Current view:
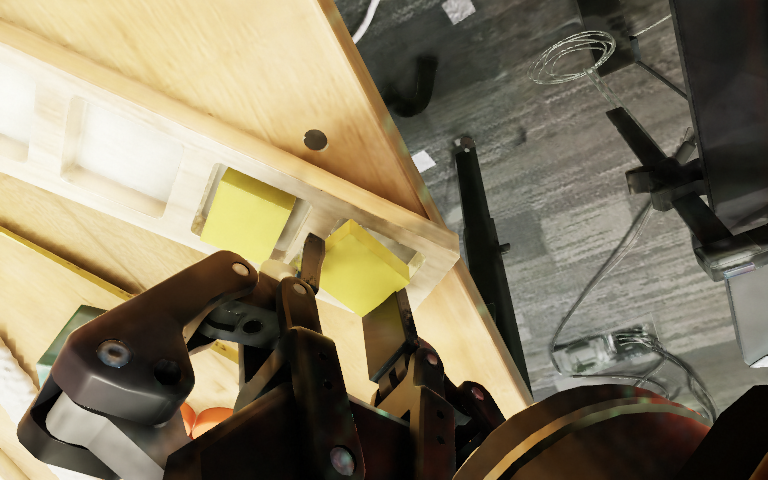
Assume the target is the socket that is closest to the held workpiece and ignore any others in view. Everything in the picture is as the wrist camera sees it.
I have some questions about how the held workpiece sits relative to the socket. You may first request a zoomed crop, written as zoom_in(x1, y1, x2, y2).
zoom_in(200, 130, 440, 370)
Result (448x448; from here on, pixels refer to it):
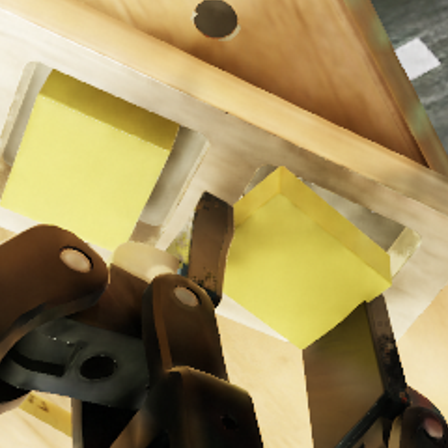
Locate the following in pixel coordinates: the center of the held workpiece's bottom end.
(293, 245)
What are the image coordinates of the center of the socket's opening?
(306, 256)
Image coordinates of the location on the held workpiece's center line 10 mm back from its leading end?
(291, 275)
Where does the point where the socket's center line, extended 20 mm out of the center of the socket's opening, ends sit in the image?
(298, 319)
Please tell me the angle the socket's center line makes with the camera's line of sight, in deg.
41
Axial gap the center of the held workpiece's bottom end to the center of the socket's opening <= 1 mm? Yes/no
no
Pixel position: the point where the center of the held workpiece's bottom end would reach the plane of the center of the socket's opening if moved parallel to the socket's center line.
(297, 217)
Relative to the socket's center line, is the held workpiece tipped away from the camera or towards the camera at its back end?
towards
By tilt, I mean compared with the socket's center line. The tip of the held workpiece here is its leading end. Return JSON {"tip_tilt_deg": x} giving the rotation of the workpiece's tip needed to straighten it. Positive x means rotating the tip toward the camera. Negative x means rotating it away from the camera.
{"tip_tilt_deg": 5}
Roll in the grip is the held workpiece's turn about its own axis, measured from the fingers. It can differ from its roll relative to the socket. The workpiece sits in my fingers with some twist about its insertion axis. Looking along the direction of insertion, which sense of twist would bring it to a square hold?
Counterclockwise
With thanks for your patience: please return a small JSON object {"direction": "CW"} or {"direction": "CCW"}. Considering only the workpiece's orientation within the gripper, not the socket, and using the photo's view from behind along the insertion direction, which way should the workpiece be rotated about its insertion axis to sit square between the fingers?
{"direction": "CCW"}
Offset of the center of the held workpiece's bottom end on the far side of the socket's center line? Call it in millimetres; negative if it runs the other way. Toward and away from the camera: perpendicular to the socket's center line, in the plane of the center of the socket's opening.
-10.8
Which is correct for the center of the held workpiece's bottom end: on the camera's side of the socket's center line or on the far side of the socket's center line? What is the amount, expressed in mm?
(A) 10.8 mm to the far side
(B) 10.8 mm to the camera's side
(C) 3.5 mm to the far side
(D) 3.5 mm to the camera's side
B
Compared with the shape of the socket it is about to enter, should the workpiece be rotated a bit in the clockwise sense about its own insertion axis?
No
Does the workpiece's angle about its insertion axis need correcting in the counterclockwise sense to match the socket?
Yes.
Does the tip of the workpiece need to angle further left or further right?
Further right
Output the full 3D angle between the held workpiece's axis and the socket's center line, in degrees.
5
